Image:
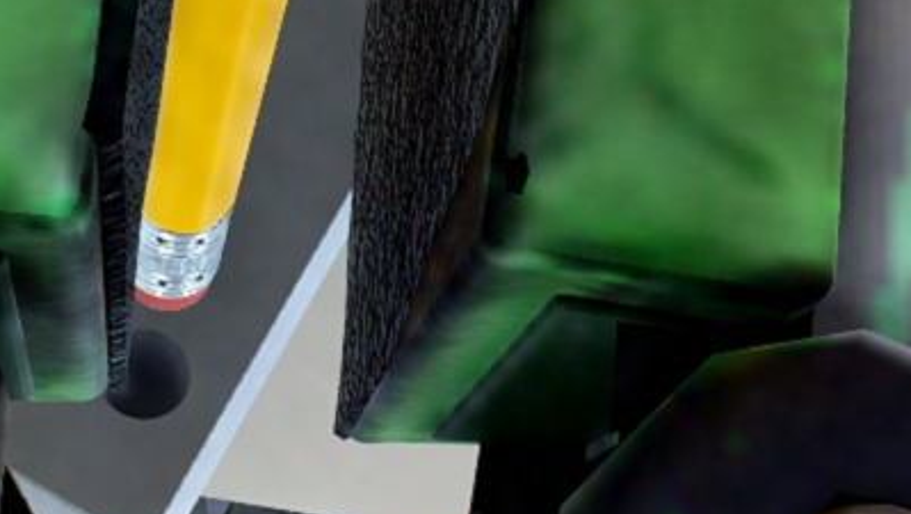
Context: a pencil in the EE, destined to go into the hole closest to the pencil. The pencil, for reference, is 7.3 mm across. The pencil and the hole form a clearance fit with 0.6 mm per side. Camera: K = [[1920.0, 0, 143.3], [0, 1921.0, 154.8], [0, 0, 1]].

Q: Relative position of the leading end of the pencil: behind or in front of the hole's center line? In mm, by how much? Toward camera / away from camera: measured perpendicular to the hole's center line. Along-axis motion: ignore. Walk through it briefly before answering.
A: Leading end at (166, 273), hole at (143, 374)
Gap along the axis ≈ 30.9 mm
Pushed straight in, it lands at (137, 394)
Its miss has a component of 21.8 px toward the viewer
Scale that way ≈ 10.68 px/mm
Offset = 21.8 / 10.68 = 2.0 mm
=> 2.0 mm in front
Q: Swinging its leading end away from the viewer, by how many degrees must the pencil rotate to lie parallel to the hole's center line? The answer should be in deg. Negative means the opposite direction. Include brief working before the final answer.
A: Leading end at (166, 273)
30 mm back along its center line: (201, 99)
If it were straight, that would be at (209, 98)
The difference has a component of 2.6 px toward the viewer
At about 14.76 px/mm, that's 2.6 / 14.76 = 0.2 mm
Its tail end leans asin(0.2 / 30) = 0° that way
=> 0
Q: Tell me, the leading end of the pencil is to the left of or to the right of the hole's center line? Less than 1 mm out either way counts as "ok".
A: ok
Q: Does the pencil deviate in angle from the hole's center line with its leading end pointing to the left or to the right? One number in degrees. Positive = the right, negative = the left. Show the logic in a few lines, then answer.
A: Leading end at (166, 273)
30 mm back along its center line: (201, 99)
If it were straight, that would be at (209, 98)
The difference has a component of 7.9 px to the left
At about 16.49 px/mm, that's 7.9 / 16.49 = 0.5 mm
Its tail end leans asin(0.5 / 30) = 1° that way, so its leading end points to the right
=> +1
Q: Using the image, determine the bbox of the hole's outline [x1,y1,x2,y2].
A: [97, 329, 190, 419]
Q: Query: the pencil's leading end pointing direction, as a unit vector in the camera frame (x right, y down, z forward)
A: [-0.06, 0.41, 0.91]
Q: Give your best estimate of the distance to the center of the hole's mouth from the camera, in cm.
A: 17.4 cm
